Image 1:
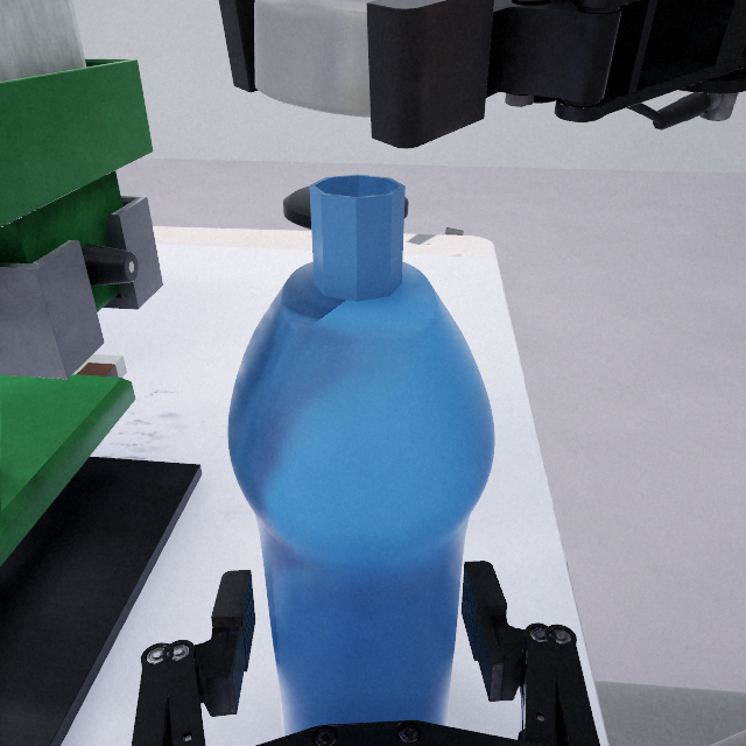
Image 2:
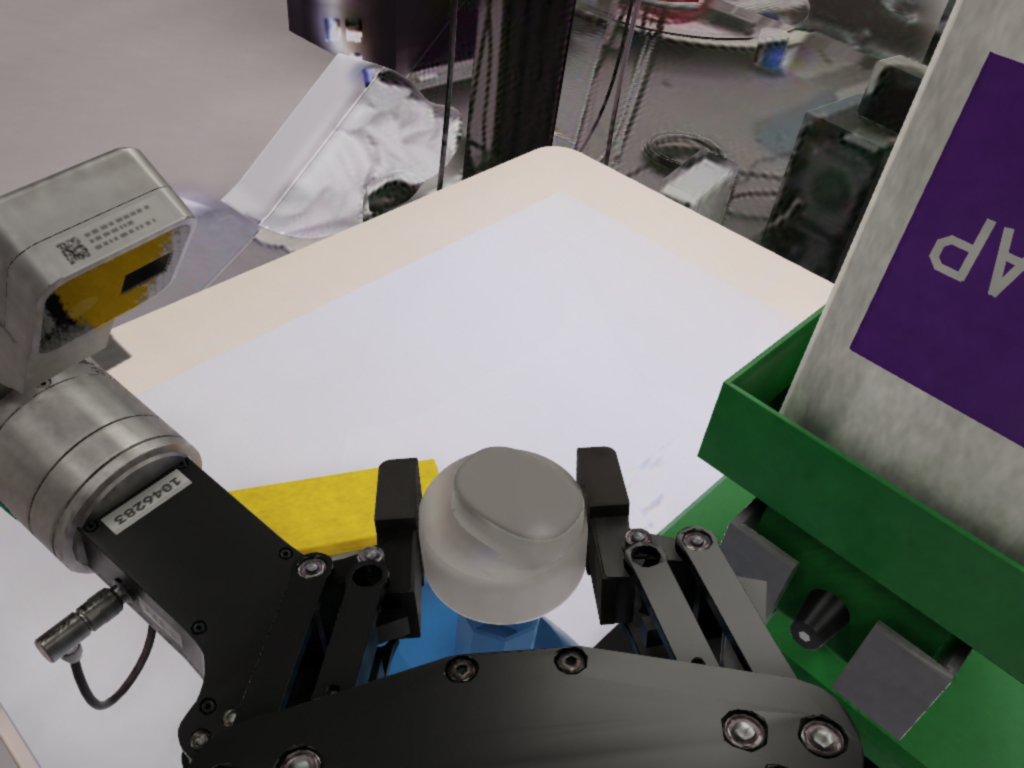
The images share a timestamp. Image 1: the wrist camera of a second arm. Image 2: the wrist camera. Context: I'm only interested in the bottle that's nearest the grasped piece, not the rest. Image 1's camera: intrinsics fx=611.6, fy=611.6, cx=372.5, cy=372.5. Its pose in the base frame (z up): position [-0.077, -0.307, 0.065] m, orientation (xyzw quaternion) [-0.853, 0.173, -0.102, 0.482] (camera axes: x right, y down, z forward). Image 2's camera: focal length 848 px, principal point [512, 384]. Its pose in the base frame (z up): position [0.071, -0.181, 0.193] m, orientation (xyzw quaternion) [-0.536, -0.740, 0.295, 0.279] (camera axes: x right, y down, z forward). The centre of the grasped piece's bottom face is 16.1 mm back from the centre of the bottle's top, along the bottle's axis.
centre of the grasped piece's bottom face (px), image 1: [351, 95]
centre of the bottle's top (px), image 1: [357, 185]
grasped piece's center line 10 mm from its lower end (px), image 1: [356, 30]
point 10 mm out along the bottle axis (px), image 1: [356, 130]
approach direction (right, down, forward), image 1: [-0.01, 0.86, 0.51]
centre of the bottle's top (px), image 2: [501, 603]
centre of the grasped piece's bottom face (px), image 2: [504, 552]
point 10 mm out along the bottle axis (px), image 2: [505, 576]
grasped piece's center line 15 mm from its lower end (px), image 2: [502, 507]
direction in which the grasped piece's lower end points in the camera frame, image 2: [0.02, 0.72, 0.69]
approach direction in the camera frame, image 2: [-0.10, 0.74, 0.67]
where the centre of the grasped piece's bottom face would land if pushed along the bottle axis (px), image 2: [497, 597]
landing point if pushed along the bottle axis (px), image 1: [352, 187]

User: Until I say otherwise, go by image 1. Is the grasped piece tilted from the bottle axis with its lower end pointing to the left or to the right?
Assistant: left

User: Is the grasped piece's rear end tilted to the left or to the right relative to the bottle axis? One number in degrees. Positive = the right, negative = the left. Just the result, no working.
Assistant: 5.2

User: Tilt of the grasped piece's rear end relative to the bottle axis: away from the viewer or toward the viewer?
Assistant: toward

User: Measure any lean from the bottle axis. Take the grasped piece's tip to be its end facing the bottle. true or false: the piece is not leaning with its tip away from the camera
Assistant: false

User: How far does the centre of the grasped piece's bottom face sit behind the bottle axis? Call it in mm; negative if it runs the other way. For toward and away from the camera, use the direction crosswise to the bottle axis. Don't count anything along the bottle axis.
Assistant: -2

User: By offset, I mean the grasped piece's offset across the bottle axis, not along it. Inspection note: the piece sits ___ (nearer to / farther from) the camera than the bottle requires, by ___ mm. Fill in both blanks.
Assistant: Nearer to, 2 mm

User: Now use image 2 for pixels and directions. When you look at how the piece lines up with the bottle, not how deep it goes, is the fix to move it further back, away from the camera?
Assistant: No

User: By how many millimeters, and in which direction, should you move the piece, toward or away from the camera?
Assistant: 2 mm toward the camera

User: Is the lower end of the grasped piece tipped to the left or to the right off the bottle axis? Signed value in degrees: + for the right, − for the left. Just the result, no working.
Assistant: 6.4
